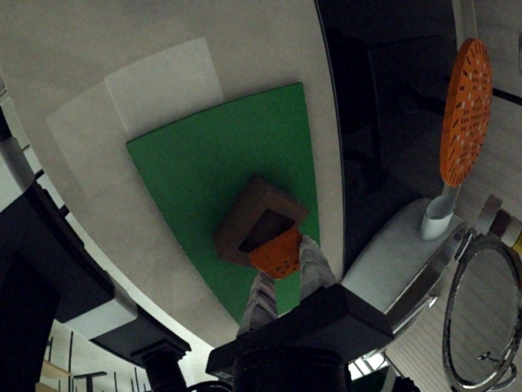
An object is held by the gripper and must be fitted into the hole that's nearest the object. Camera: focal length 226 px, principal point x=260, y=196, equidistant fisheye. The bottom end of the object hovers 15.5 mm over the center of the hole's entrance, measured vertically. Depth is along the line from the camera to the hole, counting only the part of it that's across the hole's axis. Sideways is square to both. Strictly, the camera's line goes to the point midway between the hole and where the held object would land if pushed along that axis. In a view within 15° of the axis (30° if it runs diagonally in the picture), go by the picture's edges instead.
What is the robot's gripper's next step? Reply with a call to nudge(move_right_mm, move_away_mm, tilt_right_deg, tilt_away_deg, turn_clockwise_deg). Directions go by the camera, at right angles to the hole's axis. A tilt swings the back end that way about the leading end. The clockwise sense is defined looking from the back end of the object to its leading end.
nudge(-3.0, -6.7, 15, -2, -17)
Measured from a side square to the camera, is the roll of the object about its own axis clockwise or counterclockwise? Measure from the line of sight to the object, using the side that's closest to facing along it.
counterclockwise
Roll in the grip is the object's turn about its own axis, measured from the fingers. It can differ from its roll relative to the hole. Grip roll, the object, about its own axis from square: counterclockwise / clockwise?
clockwise
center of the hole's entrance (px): x=267, y=235
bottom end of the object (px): x=281, y=248
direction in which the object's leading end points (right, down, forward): [-0.19, -0.61, 0.77]
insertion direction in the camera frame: [-0.39, -0.46, 0.80]
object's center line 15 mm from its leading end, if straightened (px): x=290, y=260
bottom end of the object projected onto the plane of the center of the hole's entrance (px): x=273, y=237
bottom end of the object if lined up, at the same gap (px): x=275, y=246
